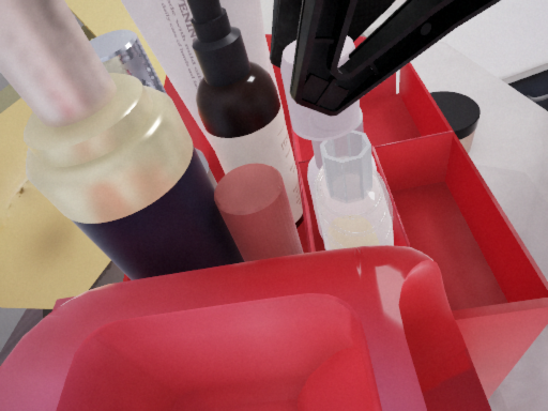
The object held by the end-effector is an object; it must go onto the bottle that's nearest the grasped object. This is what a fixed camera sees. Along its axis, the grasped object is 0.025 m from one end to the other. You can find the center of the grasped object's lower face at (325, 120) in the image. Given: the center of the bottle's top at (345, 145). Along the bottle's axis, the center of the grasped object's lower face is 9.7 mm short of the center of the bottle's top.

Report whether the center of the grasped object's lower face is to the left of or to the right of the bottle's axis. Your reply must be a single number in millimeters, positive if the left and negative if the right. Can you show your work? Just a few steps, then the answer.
Leading end at (325, 120), bottle at (345, 145)
Gap along the axis ≈ 9.7 mm
Pushed straight on, it lands at (328, 144)
Its miss has a component of 16.2 px to the left
Scale that way ≈ 3.09 px/mm
Offset = 16.2 / 3.09 = 5.2 mm
Answer: +5.2
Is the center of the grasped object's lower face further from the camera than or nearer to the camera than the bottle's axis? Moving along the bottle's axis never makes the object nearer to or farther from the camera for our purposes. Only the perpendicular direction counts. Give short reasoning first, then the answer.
Leading end at (325, 120), bottle at (345, 145)
Gap along the axis ≈ 9.7 mm
Pushed straight on, it lands at (328, 144)
Its miss has a component of 3.4 px further from the camera
Scale that way ≈ 1.97 px/mm
Offset = 3.4 / 1.97 = 1.7 mm
Answer: Further
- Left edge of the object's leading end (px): (291, 124)
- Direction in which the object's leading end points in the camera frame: [0.19, 0.68, 0.71]
